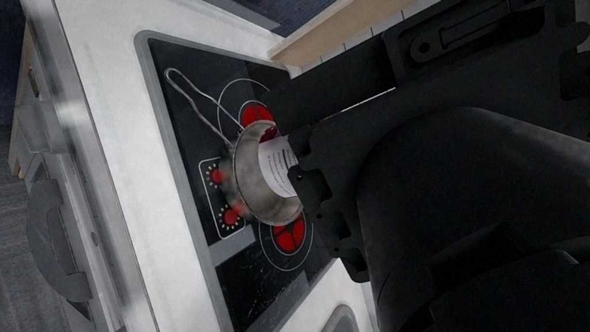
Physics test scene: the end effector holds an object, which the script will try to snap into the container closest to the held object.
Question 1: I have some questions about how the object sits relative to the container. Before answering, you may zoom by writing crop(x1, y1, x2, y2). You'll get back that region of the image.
crop(180, 70, 410, 300)
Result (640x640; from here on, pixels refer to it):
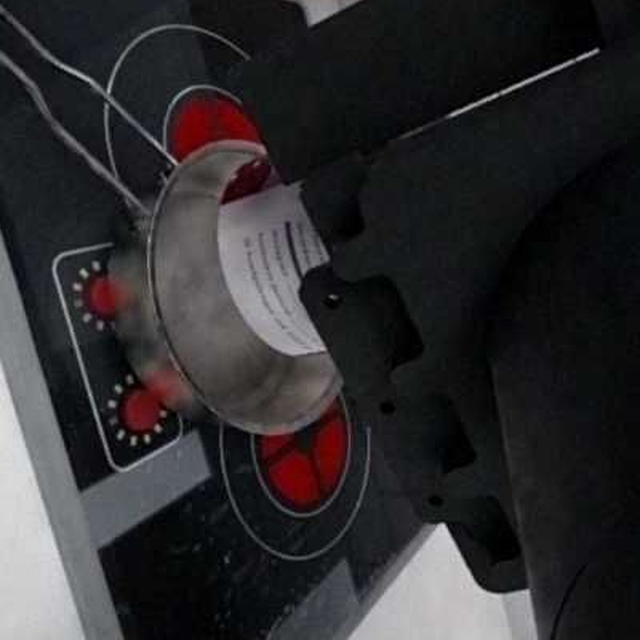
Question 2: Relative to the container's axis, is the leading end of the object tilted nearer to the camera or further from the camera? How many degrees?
nearer, 0.9 degrees
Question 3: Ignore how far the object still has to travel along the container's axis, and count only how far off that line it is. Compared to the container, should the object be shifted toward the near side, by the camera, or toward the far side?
Toward the far side, 4.6 mm.
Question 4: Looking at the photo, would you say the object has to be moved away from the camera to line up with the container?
Yes
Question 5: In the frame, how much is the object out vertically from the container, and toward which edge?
7.0 mm, toward the top edge
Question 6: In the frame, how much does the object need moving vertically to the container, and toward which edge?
7.0 mm, toward the bottom edge
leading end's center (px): (291, 254)
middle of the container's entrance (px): (270, 282)
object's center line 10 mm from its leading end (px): (316, 247)
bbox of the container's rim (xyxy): [155, 146, 352, 426]
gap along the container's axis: 15.3 mm
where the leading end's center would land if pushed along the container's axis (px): (256, 264)
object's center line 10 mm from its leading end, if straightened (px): (316, 247)
